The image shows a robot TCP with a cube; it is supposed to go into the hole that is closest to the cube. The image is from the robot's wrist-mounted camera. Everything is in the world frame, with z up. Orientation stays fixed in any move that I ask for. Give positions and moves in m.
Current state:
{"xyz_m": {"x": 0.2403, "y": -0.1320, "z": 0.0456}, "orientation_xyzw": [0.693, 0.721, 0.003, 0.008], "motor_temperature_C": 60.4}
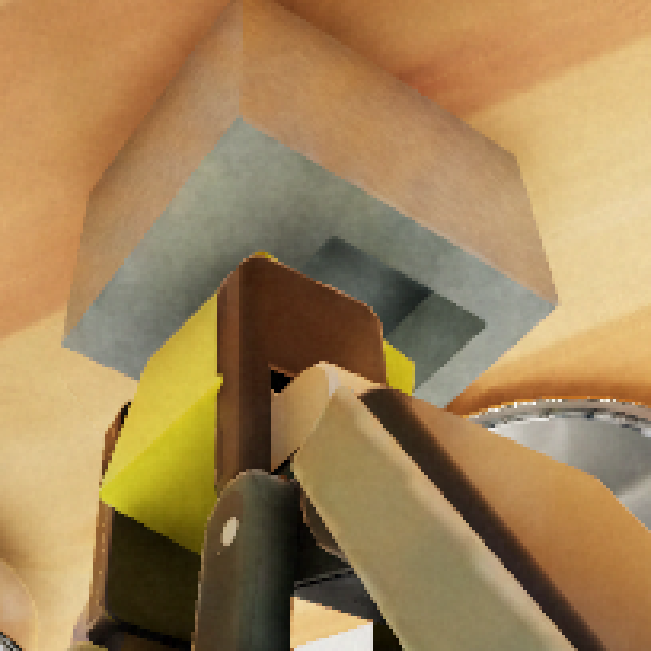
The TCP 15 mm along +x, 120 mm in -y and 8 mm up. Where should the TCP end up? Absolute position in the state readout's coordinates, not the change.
{"x": 0.2553, "y": -0.2520, "z": 0.0536}
